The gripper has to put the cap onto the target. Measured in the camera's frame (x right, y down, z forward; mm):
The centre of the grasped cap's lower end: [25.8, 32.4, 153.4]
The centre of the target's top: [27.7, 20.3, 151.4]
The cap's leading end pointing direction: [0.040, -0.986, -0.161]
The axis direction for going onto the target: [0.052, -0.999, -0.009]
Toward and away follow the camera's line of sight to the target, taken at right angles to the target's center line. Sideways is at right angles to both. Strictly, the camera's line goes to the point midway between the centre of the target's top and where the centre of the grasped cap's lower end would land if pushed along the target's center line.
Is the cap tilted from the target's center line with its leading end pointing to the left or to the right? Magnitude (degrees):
right, 1 degree
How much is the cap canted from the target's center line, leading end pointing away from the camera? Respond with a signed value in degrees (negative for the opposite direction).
-9
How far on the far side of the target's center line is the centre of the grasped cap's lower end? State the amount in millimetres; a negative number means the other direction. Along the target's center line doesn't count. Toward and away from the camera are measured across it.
1.6
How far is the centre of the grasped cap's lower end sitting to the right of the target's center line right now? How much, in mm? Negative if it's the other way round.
-1.6
